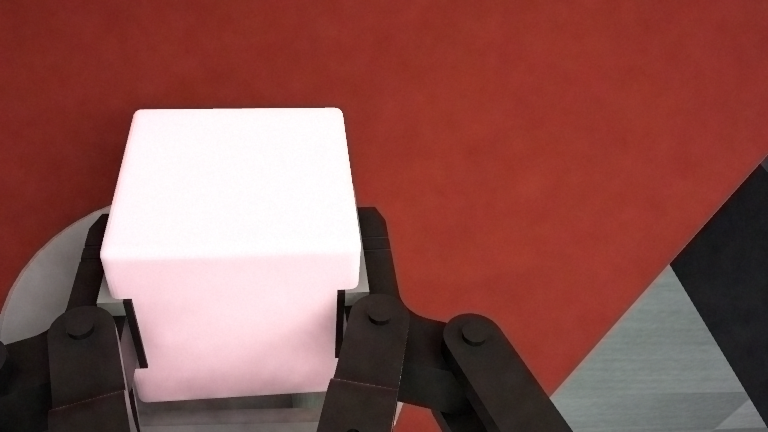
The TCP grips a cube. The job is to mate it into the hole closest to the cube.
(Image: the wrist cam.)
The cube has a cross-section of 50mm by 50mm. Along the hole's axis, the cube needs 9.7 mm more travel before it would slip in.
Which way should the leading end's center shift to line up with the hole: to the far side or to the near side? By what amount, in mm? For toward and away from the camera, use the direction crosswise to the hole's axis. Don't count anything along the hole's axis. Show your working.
Leading end at (249, 318), hole at (220, 326)
Gap along the axis ≈ 9.7 mm
Pushed straight in, it lands at (243, 340)
Its miss has a component of 9.0 px to the near side
Scale that way ≈ 3.0 px/mm
Offset = 9.0 / 3.0 = 3.0 mm
So: 3.0 mm to the far side
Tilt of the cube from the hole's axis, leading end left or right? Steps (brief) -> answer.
Leading end at (249, 318)
50 mm back along its center line: (236, 169)
If it were straight, that would be at (286, 179)
The difference has a component of 50.5 px left
At about 4.67 px/mm, that's 50.5 / 4.67 = 10.8 mm
Its rear end leans asin(10.8 / 50) = 12° that way, so its leading end points right
So: right
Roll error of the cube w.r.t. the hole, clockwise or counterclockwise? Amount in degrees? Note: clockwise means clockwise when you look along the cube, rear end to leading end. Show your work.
Across its leading end, its midline runs from (151, 323) to (343, 314)
Matched to the hole, that would run from (151, 329) to (342, 308)
So it's rolled about 4° clockwise
So: 4° clockwise
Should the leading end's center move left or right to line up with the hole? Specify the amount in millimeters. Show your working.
Leading end at (249, 318), hole at (220, 326)
Gap along the axis ≈ 9.7 mm
Pushed straight in, it lands at (243, 340)
Its miss has a component of 26.4 px right
Scale that way ≈ 3.71 px/mm
Offset = 26.4 / 3.71 = 7.1 mm
So: 7.1 mm left
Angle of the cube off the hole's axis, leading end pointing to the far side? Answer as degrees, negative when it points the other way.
-1
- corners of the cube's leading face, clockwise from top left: (162, 255), (337, 249), (351, 392), (139, 406)
